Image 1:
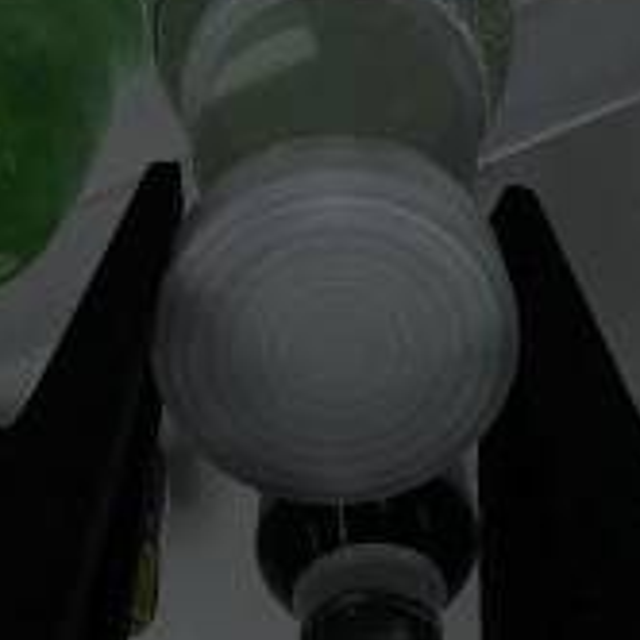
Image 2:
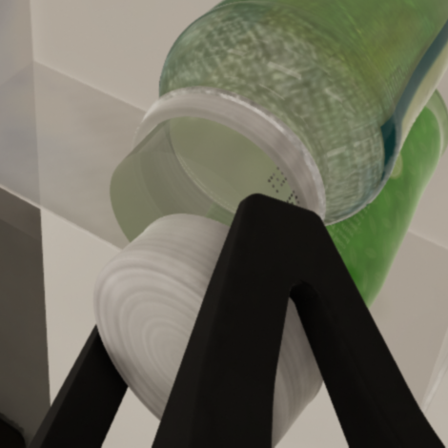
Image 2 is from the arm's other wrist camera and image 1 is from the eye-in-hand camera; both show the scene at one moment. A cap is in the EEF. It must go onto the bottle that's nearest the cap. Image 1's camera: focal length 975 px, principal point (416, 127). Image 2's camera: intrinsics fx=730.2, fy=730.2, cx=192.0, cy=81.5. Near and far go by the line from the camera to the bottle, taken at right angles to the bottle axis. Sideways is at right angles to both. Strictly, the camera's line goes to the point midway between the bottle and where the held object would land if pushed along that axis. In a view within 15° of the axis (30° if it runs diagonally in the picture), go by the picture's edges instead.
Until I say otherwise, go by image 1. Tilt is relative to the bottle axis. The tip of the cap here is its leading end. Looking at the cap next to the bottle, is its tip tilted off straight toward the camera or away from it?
Its tip is tilted off away from the camera.
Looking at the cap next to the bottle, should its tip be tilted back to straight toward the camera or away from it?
Its tip should be tilted back toward the camera.
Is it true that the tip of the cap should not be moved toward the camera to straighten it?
No
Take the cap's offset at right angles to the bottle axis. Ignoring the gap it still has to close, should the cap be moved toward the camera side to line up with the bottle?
Yes
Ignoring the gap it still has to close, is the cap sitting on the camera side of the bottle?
No
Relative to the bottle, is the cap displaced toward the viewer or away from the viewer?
Away from the viewer
